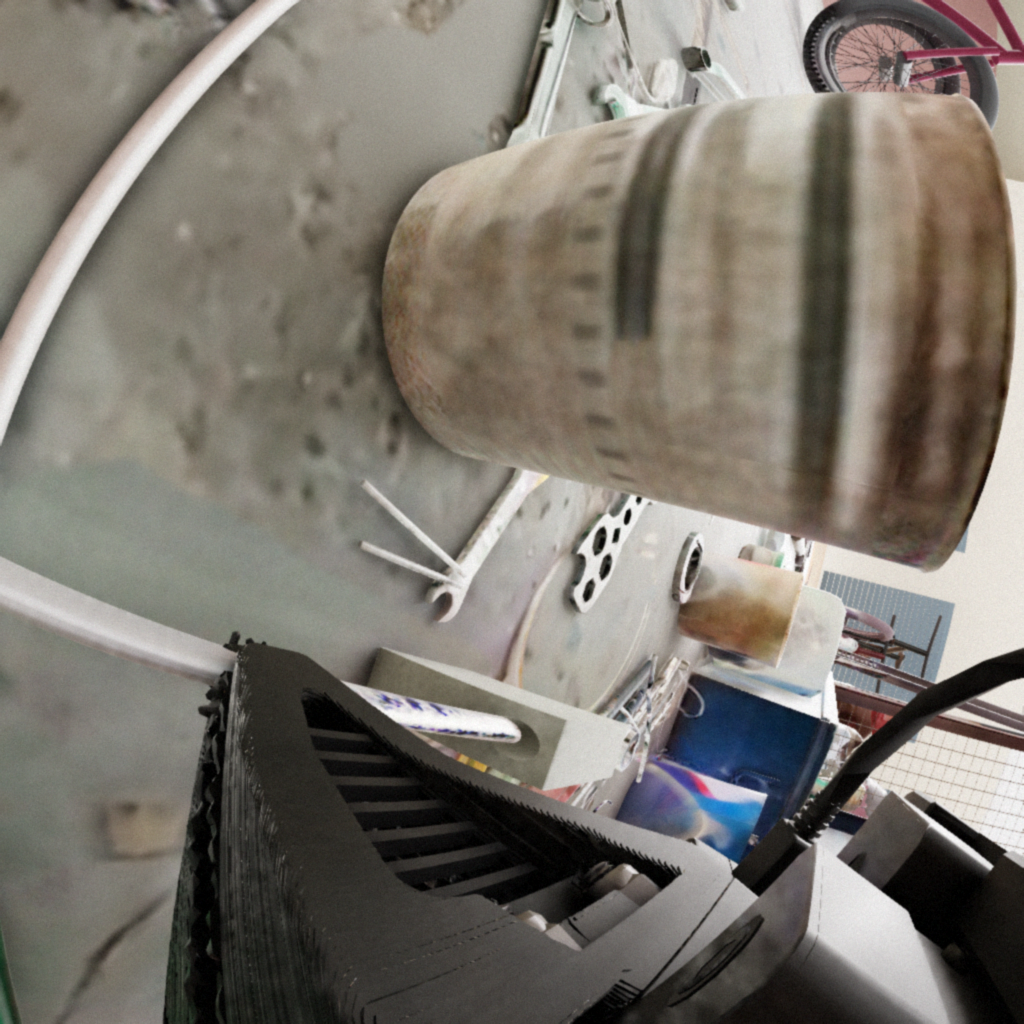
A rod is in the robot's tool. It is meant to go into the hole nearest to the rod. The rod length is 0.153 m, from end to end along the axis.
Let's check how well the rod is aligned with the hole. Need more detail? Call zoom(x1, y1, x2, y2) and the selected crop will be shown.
zoom(330, 610, 570, 850)
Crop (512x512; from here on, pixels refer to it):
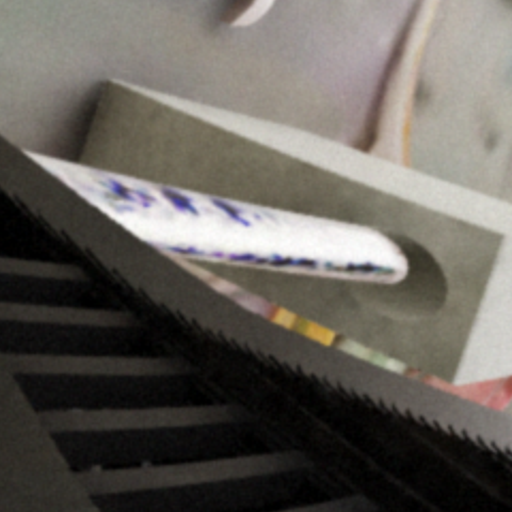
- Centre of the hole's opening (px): (389, 273)
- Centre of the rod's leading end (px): (371, 254)
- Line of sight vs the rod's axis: 35°
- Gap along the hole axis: 4.7 mm
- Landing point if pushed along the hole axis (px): (389, 255)
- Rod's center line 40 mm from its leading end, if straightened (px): (176, 236)

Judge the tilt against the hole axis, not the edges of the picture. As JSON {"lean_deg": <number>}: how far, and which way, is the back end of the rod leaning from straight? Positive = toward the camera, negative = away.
{"lean_deg": -5}

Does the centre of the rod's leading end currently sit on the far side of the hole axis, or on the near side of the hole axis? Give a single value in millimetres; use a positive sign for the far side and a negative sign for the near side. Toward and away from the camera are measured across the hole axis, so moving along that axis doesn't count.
+0.1
